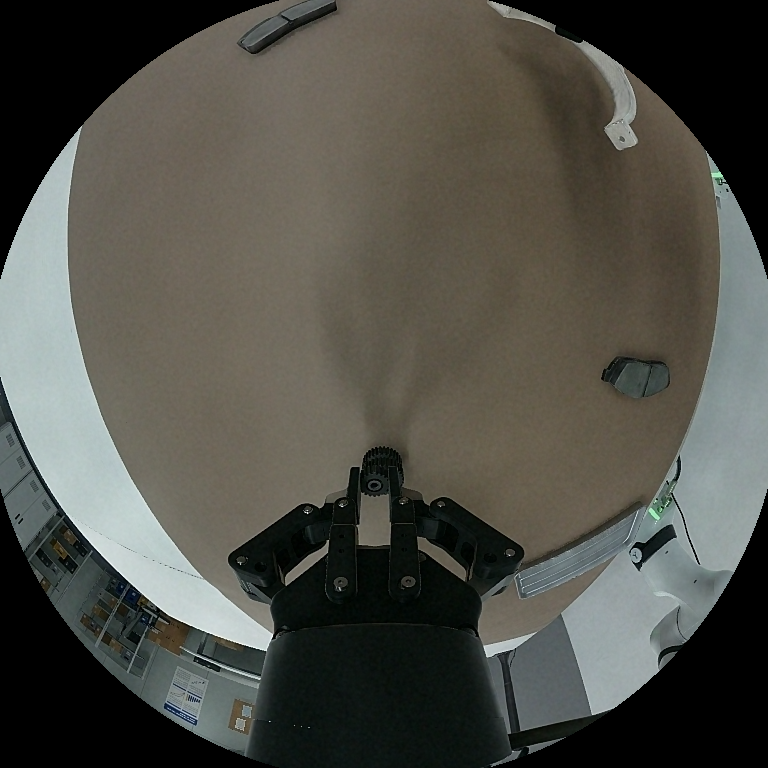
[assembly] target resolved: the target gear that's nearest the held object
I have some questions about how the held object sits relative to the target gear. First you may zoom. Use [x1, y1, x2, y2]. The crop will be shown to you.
[320, 410, 450, 540]
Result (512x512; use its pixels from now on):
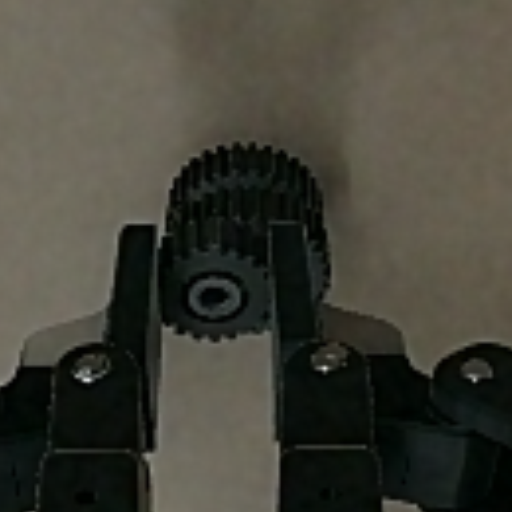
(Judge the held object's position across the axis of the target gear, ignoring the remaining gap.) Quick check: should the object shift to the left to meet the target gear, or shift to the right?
It should shift to the right.
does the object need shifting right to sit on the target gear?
yes
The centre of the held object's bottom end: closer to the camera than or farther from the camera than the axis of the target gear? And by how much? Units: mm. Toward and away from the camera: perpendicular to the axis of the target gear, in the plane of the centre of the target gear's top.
13 mm closer
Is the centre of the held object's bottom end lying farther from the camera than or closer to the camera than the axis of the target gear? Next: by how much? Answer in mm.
13 mm closer
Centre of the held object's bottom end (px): (212, 264)
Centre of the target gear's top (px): (247, 280)
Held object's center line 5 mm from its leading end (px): (213, 281)
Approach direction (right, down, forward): [0.01, -0.38, 0.92]
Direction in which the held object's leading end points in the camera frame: [-0.07, -0.31, 0.95]
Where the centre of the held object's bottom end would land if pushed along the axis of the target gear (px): (214, 229)
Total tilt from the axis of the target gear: 6.0°
